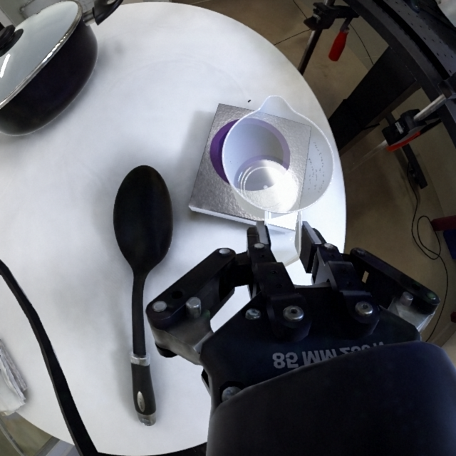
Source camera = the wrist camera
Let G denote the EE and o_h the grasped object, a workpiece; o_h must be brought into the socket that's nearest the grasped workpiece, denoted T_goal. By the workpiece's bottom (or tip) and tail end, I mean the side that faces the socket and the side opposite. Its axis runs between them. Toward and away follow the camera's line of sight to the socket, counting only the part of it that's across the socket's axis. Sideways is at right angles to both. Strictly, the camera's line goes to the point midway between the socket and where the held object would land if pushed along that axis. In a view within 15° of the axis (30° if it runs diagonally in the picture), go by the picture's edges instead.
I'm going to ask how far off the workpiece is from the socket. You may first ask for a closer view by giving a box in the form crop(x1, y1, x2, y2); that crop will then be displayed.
crop(160, 50, 420, 310)
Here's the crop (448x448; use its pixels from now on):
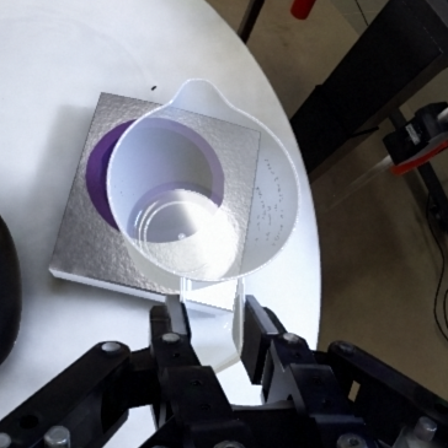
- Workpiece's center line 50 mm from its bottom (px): x=194, y=210
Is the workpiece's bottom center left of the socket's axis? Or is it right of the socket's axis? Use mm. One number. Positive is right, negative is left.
30
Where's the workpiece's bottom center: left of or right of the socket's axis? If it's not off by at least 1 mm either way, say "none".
Right
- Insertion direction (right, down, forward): [-0.02, 0.09, 1.00]
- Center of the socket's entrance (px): x=156, y=176
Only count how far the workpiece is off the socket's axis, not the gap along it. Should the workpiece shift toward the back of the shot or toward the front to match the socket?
Toward the back
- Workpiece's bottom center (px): x=181, y=237
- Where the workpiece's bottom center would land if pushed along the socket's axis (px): x=180, y=239
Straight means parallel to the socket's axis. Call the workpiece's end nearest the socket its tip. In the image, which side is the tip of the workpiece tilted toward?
Right
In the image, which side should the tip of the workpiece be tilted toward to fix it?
Left
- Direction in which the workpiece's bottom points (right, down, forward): [0.03, 0.10, 0.99]
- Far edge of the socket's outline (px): x=176, y=131
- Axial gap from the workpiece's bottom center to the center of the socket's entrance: 4 mm
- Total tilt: 3 degrees
